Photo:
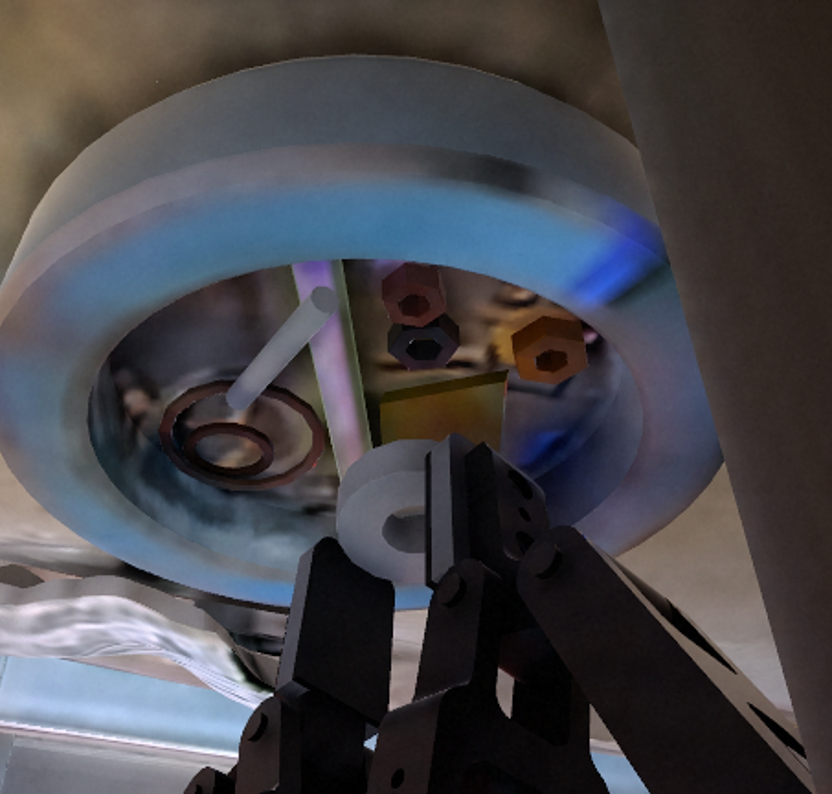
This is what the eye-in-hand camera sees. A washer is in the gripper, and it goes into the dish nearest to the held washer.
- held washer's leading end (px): [415, 498]
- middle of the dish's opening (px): [370, 461]
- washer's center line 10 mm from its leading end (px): [416, 531]
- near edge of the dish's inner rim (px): [363, 260]
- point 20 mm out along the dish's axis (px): [368, 541]
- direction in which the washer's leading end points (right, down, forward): [-0.01, -0.60, 0.80]
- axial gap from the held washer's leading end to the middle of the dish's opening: 9.6 mm
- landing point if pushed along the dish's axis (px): [414, 461]
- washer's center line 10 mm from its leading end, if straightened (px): [415, 539]
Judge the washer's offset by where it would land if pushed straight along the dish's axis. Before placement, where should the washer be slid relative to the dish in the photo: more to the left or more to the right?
It should be slid more to the left.
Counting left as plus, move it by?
10.0 mm
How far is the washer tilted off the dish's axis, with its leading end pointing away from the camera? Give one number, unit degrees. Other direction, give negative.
15.5
